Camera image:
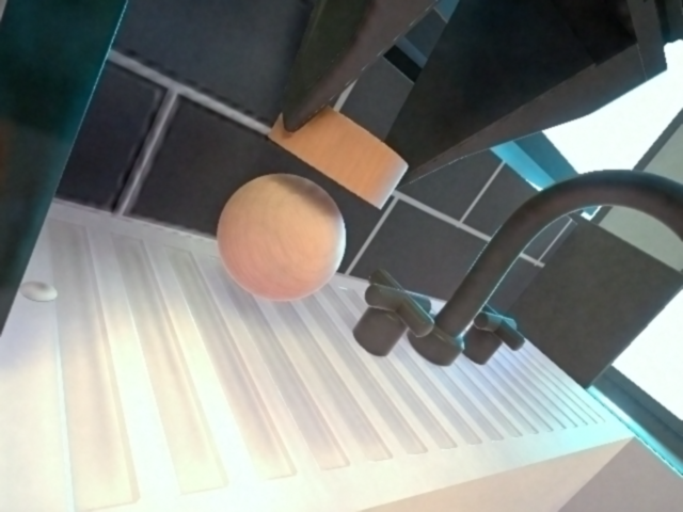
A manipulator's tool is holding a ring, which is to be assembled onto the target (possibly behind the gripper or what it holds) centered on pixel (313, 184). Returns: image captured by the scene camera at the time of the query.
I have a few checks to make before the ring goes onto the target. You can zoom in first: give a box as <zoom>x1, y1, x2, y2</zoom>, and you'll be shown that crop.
<zoom>220, 100, 420, 300</zoom>
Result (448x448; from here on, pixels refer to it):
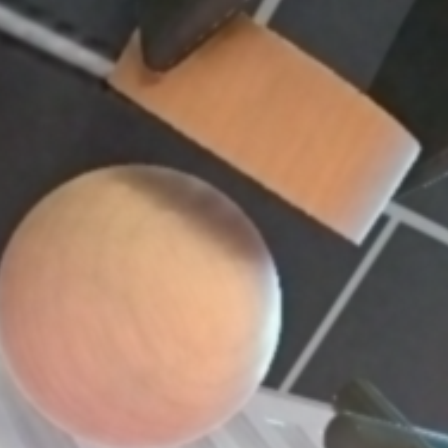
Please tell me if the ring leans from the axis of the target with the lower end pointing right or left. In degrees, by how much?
left, 1°
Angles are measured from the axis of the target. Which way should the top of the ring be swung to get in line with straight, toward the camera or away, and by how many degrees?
Toward the camera, 8°
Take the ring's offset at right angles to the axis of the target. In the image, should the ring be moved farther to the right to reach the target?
No
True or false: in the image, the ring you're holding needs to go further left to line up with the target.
True
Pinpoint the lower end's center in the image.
(235, 165)
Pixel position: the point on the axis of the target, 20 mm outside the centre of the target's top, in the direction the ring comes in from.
(285, 60)
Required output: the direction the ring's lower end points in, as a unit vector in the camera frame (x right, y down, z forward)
[-0.54, 0.83, 0.15]
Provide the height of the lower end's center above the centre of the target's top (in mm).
4 mm
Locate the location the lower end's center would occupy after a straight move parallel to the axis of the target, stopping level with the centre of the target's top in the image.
(219, 192)
